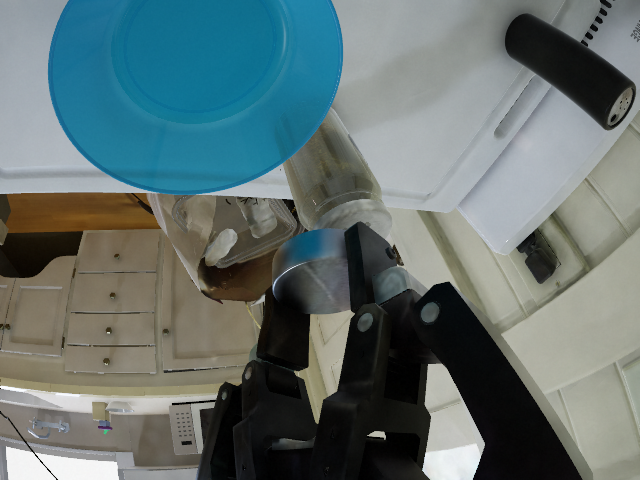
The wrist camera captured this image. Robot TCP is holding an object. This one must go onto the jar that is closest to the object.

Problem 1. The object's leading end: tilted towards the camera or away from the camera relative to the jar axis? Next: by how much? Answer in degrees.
8° away
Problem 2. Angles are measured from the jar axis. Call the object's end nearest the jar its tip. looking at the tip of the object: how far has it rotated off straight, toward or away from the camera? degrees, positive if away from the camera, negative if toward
+8°
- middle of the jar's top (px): (354, 237)
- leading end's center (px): (324, 262)
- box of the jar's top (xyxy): [313, 208, 393, 261]
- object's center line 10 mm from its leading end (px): (326, 282)
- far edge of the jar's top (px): (359, 257)
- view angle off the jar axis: 58°
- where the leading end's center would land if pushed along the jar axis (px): (319, 248)
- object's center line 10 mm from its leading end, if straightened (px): (331, 282)
